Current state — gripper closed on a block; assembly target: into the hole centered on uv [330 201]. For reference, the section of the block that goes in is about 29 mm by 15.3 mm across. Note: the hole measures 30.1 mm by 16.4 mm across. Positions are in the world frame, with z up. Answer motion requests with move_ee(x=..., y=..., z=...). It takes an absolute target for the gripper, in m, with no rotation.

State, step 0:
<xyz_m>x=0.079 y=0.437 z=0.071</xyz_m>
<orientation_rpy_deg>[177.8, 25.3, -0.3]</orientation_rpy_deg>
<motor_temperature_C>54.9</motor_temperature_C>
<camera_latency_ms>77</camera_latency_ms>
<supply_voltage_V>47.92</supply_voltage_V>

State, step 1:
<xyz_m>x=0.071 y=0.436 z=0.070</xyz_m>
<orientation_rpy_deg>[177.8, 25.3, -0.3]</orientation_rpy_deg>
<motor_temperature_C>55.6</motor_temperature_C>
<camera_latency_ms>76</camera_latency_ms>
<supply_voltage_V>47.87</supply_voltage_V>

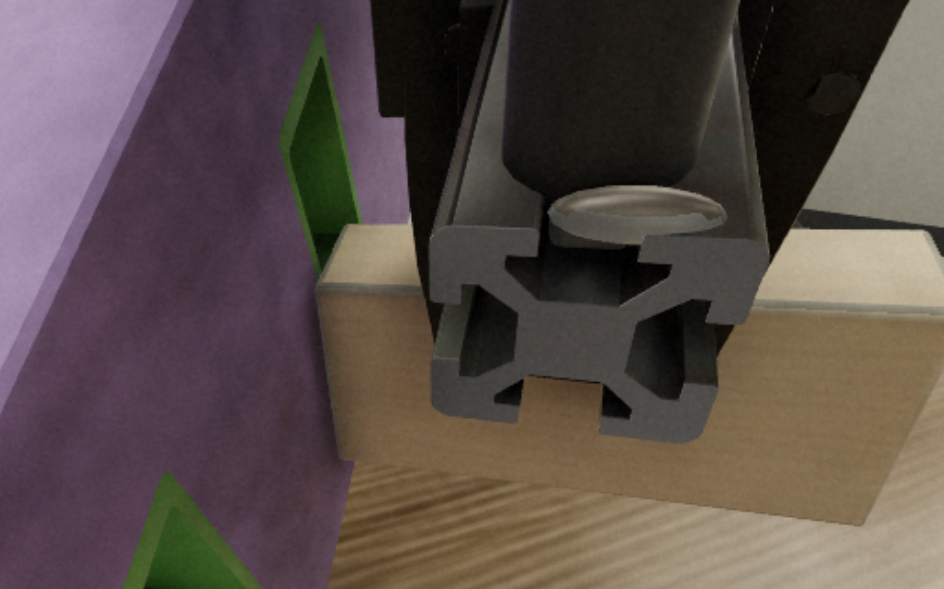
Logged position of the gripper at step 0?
x=0.079 y=0.437 z=0.071

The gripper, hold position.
move_ee(x=0.071, y=0.436, z=0.070)
